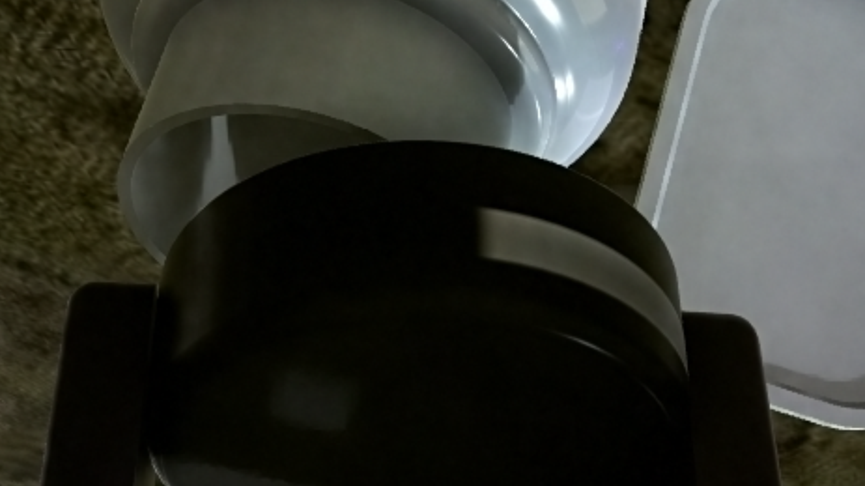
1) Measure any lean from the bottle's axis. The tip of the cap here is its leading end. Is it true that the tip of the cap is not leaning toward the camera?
Yes
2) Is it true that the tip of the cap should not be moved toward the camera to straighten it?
No
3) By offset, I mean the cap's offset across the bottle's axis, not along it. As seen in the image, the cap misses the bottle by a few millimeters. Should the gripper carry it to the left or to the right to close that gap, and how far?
To the left, 10.8 mm
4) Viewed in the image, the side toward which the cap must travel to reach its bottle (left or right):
Left
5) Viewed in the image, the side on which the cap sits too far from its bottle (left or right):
Right
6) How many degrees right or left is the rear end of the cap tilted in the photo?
11° right.
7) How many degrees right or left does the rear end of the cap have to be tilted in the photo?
11° left.
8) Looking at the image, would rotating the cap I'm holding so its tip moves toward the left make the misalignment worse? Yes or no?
Yes
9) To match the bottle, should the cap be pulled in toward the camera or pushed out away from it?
Pushed out
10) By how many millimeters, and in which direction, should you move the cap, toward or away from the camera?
7.5 mm away from the camera
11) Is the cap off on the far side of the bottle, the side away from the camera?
No
